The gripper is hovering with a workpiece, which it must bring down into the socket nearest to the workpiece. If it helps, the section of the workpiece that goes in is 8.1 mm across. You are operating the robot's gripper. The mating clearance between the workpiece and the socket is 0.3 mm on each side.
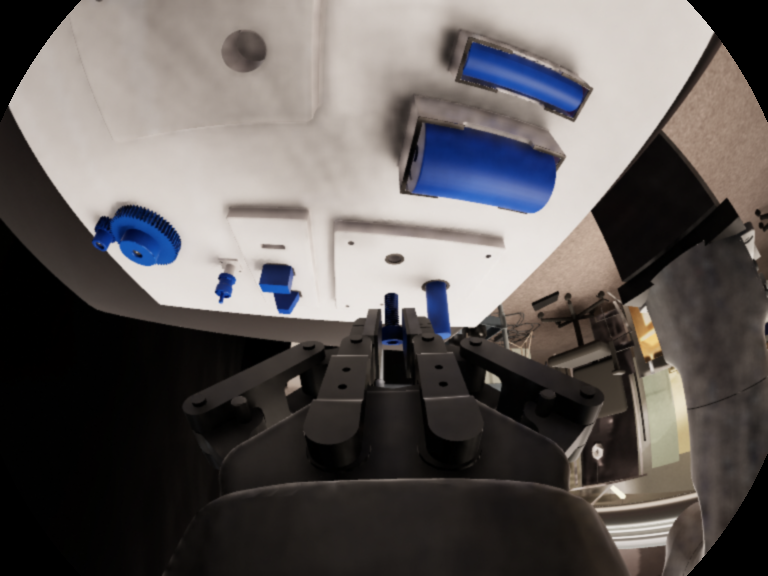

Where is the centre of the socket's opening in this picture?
(394, 259)

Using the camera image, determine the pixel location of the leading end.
(391, 295)

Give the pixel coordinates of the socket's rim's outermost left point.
(387, 259)

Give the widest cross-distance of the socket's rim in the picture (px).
14

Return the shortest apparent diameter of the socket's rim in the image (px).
8

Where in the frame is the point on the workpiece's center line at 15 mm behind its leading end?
(391, 319)

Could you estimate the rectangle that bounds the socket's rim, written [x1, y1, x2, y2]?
[387, 255, 401, 263]

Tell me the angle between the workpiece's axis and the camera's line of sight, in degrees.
65

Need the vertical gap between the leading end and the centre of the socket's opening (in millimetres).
29.5

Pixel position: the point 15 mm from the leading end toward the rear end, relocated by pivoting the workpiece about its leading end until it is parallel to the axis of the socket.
(391, 319)

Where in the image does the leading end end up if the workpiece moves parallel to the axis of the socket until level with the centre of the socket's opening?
(390, 253)

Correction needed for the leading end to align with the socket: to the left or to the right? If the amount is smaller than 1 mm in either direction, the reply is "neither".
Right

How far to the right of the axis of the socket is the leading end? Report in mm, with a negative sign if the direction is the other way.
-2.4

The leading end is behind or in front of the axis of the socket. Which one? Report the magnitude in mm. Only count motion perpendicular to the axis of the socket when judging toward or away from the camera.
6.1 mm in front

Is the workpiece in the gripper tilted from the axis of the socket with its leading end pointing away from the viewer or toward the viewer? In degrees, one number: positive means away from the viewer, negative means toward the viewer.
-3

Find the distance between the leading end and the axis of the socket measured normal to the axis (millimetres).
6.6

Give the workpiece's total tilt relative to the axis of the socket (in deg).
3
